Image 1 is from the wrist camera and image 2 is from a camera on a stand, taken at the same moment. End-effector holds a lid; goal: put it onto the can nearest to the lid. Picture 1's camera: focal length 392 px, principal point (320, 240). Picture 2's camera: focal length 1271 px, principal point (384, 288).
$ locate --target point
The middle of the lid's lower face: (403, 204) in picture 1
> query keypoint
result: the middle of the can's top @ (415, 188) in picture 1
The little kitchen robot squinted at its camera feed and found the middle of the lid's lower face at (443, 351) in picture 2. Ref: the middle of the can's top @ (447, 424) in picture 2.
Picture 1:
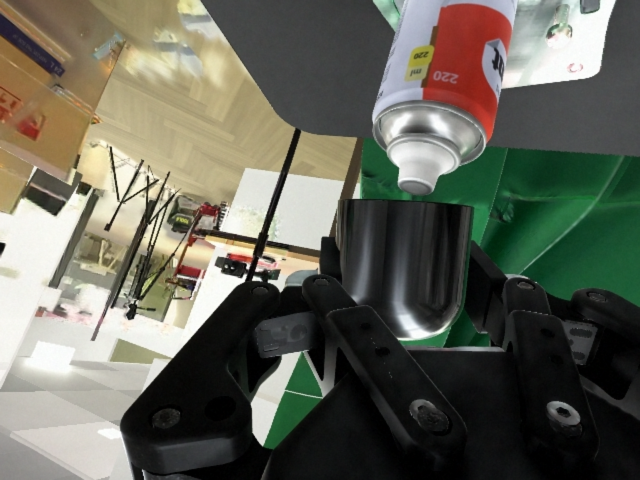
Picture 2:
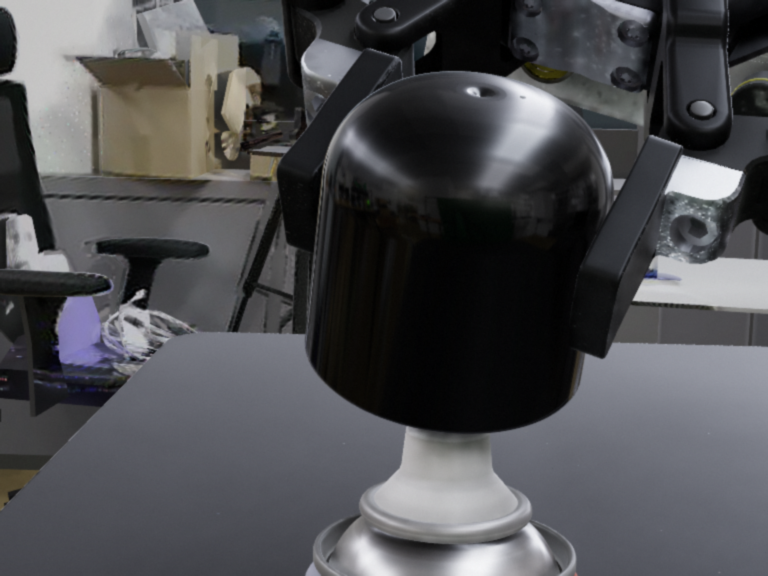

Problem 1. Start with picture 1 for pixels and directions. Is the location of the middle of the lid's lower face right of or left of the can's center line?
Left
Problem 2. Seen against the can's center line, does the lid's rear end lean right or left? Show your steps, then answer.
Leading end at (403, 204)
50 mm back along its center line: (394, 326)
If it were straight, that would be at (374, 326)
The difference has a component of 20.9 px right
At about 2.62 px/mm, that's 20.9 / 2.62 = 8.0 mm
Its rear end leans asin(8.0 / 50) = 9° that way, so its leading end points left
Answer: Right
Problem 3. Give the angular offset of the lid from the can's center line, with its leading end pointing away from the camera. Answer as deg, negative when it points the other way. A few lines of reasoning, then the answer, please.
If it were straight, the lid would be seen about 68° from end-on
It's seen about 87° from end-on
Its rear end leans 87 - 68 = 19° away from the camera, so its leading end points toward the camera
Answer: -19
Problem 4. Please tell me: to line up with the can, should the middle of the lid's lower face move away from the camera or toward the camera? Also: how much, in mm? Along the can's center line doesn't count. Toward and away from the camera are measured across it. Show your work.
Picture 1: leading end at (403, 204), can at (415, 188)
Picture 2: leading end at (443, 351), can at (447, 424)
Let g be the gap along the axis, d the offset away from picture 1's camera, and s the offset to the right in picture 1
s ≈ -3.0 mm
In picture 1 it looks 7.0 mm out along the axis: 0.91 g + 0.42 d = 7.0
In picture 2 it looks 14.1 mm out along the axis: 0.97 g - 0.26 d - 0.05 s = 14.1
Solving: g = 11.9 mm, d = -9.2 mm
Answer: Away, 9.2 mm
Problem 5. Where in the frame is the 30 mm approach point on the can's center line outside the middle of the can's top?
(399, 253)
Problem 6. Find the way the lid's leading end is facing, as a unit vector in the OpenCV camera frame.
[0.06, -1.00, -0.05]
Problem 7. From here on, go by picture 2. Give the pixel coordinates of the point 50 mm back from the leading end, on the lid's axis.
(479, 108)
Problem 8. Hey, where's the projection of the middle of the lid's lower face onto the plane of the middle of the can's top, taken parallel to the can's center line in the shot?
(441, 411)
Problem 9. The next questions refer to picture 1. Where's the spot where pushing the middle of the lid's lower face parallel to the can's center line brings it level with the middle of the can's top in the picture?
(410, 177)
